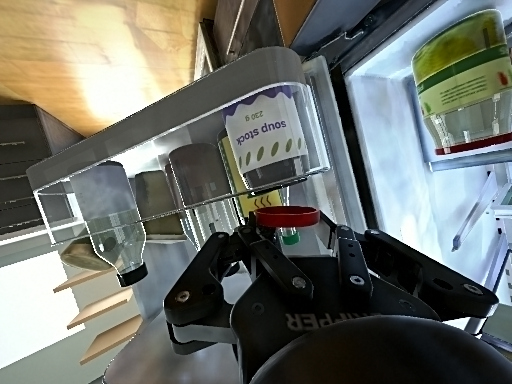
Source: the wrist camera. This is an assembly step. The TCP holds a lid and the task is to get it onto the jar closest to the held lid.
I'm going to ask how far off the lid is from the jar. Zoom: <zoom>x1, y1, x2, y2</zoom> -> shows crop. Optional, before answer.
<zoom>230, 140, 350, 260</zoom>
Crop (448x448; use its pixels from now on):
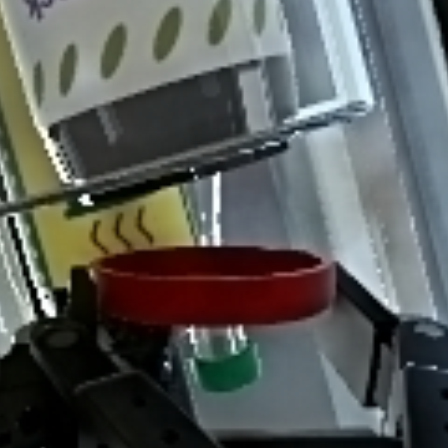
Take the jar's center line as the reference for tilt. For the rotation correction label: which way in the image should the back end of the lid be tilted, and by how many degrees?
Right, 13°
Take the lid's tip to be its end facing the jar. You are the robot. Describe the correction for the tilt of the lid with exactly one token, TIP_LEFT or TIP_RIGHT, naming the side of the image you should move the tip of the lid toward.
TIP_LEFT
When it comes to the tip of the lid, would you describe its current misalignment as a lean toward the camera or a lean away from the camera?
Away
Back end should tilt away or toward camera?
away
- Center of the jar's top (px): (184, 175)
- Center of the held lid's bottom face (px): (206, 259)
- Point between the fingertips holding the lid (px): (198, 288)
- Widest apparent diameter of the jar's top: 215 px
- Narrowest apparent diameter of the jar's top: 14 px
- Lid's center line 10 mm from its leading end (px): (207, 296)
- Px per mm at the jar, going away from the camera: 0.2
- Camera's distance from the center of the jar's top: 15.9 cm
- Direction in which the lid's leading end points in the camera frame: [-0.03, -1.00, -0.02]
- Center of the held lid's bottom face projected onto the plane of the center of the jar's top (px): (184, 175)
